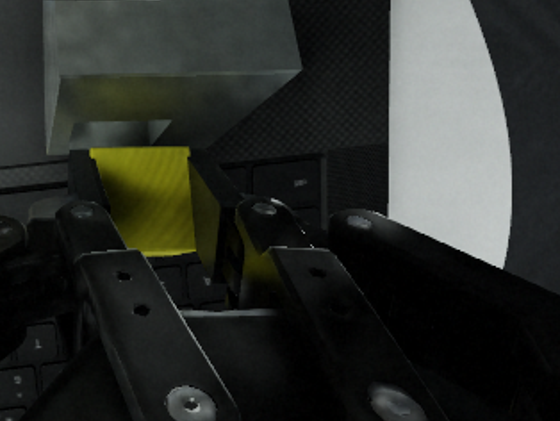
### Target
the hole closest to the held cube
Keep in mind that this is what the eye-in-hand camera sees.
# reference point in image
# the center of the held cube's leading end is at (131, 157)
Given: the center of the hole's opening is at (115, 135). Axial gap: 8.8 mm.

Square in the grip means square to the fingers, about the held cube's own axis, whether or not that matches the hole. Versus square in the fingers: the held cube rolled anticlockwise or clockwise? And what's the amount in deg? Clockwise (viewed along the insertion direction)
0°
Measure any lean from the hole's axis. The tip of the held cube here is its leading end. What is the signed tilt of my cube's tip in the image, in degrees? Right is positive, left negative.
2°
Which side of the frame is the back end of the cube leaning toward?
Left
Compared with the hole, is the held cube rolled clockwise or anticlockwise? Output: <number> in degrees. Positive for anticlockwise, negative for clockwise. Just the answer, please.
+1
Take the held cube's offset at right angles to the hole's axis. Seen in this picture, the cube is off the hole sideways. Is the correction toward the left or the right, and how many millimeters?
Toward the left, 4 mm
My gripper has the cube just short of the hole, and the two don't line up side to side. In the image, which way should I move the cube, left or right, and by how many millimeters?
Left, 4 mm
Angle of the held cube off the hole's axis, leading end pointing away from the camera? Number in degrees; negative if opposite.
-1
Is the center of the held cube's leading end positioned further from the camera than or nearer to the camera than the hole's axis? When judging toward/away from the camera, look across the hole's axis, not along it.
nearer
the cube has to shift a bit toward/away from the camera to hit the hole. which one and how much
away, 5 mm
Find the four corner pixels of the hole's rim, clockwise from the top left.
(74, 122), (172, 119), (150, 146), (66, 149)
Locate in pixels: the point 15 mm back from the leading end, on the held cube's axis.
(134, 205)
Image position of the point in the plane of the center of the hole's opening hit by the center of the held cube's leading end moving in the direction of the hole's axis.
(128, 130)
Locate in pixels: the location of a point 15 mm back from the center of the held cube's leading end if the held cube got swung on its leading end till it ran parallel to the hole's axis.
(135, 205)
